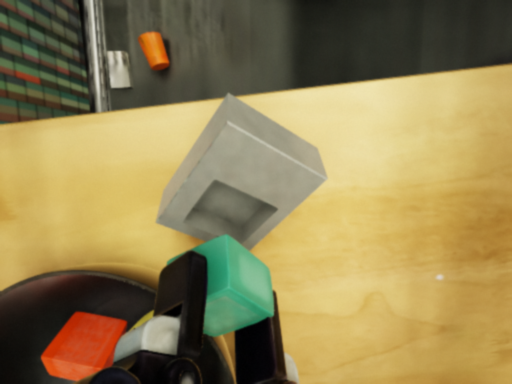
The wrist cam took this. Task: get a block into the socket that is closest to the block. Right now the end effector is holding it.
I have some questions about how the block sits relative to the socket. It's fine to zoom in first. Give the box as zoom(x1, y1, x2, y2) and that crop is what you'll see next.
zoom(130, 130, 350, 350)
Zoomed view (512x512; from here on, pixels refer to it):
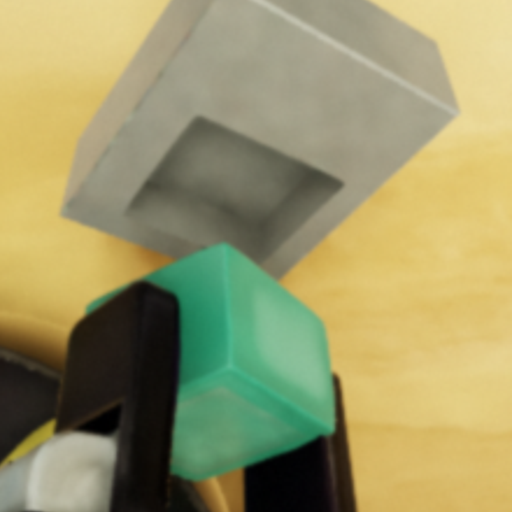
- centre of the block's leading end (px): [208, 311]
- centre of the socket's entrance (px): [231, 198]
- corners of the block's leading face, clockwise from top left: [80, 301], [227, 236], [326, 320], [194, 370]
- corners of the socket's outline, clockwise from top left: [197, 112], [346, 182], [258, 268], [118, 214]
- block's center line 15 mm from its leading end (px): [207, 384]
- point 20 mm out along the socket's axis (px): [230, 268]
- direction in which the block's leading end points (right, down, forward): [-0.07, -0.71, 0.70]
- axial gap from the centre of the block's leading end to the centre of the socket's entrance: 32.2 mm
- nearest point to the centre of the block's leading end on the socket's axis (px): [229, 317]
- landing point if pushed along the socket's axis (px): [213, 192]

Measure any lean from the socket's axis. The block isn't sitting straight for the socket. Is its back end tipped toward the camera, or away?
Away

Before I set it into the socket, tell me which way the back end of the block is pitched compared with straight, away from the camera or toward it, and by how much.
Away from the camera by 3°

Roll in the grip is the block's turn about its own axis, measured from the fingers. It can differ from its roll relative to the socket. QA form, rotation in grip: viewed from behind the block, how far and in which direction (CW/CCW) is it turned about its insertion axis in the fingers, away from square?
10° CW

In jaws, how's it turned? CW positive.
+10°

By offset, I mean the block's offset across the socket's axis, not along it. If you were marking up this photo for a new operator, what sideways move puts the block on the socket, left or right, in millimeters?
Right, 4.1 mm

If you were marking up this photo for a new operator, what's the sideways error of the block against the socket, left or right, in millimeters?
Left, 4.1 mm

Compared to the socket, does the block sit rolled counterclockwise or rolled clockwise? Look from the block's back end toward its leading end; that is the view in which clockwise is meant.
clockwise

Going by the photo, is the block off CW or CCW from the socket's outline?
It's off 23° CW.

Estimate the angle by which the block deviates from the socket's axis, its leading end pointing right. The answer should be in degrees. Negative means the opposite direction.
-1

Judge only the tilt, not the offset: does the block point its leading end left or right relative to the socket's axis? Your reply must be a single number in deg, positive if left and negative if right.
+1
